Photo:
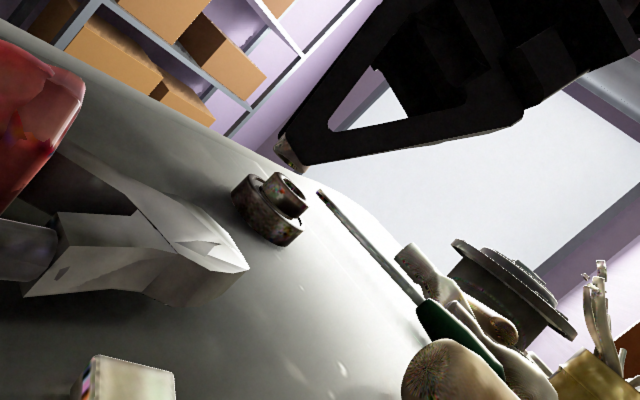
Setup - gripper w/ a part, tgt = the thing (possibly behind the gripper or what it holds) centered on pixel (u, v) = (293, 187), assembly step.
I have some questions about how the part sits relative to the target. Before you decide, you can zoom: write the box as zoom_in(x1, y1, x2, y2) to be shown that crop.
zoom_in(230, 110, 340, 220)
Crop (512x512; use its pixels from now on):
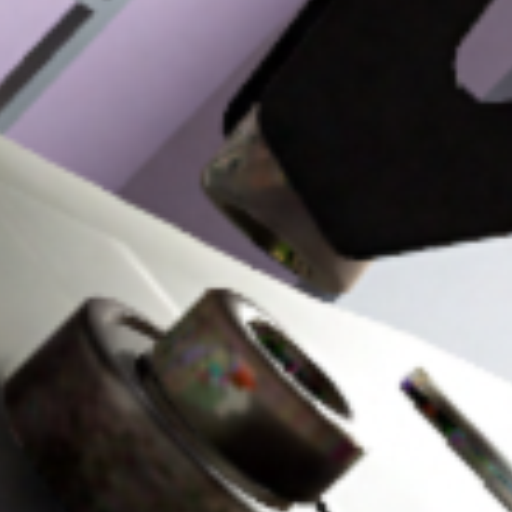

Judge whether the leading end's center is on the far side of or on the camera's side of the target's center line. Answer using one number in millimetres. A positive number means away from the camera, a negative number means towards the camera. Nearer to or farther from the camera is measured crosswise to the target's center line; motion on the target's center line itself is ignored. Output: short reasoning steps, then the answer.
Leading end at (268, 240), target at (296, 362)
Gap along the axis ≈ 5.2 mm
Pushed straight on, it lands at (225, 283)
Its miss has a component of 6.2 px away from the camera
Scale that way ≈ 2.11 px/mm
Offset = 6.2 / 2.11 = 2.9 mm
Final answer: 2.9

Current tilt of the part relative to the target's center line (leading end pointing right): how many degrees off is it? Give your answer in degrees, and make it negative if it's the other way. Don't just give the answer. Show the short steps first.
Leading end at (268, 240)
10 mm back along its center line: (342, 148)
If it were straight, that would be at (353, 155)
The difference has a component of 13.2 px left
At about 12.08 px/mm, that's 13.2 / 12.08 = 1.1 mm
Its back end leans asin(1.1 / 10) = 6° that way, so its leading end points right
Final answer: 6

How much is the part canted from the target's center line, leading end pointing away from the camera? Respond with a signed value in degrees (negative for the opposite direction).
-17
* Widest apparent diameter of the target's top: 228 px
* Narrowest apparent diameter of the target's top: 41 px
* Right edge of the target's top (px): (378, 443)
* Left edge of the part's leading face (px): (192, 179)
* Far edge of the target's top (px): (307, 346)
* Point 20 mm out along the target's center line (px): (468, 191)
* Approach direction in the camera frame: [-0.71, 0.69, 0.15]
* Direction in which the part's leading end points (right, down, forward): [-0.61, 0.78, -0.12]
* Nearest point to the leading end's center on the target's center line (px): (340, 319)
